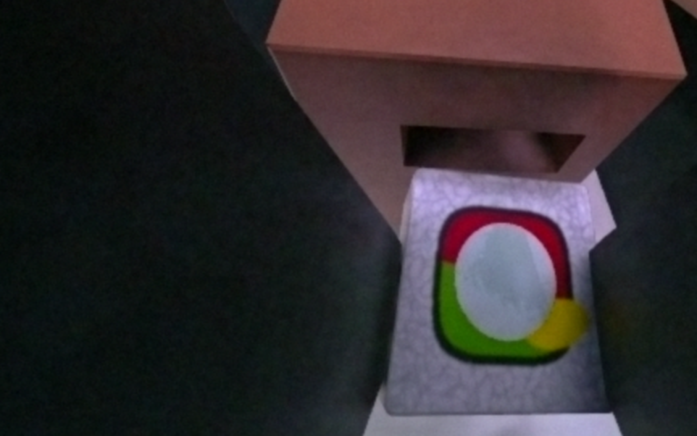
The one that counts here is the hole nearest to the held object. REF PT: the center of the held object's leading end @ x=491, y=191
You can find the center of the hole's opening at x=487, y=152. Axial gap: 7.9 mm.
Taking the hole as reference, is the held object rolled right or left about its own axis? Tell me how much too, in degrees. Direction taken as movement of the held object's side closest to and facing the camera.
right, 7°
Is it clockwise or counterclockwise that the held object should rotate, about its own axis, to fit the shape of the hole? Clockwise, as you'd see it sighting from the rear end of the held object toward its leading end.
counterclockwise
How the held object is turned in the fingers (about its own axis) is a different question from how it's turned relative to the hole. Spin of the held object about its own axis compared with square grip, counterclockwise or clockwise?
clockwise
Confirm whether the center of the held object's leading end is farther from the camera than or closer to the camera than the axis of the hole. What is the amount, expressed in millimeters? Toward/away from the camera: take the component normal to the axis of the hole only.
farther, 3.5 mm
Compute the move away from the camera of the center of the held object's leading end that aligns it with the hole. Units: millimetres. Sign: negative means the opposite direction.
-3.5
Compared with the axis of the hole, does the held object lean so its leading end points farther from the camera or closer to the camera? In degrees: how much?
farther, 1°
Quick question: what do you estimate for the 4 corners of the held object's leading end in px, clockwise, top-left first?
x=415, y=165, x=588, y=183, x=549, y=211, x=404, y=199
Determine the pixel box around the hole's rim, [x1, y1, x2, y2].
[399, 124, 587, 173]
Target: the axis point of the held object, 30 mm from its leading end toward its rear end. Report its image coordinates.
x=491, y=357
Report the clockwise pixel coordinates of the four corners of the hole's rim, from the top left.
x=399, y=124, x=587, y=134, x=556, y=173, x=403, y=166
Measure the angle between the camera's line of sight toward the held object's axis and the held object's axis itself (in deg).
72°
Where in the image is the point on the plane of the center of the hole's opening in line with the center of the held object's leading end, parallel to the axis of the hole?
x=490, y=158
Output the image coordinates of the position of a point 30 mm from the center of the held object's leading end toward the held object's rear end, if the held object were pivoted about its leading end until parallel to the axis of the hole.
x=493, y=357
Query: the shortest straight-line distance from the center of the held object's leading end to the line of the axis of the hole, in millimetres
3.6 mm
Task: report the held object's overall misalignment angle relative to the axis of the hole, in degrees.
1°
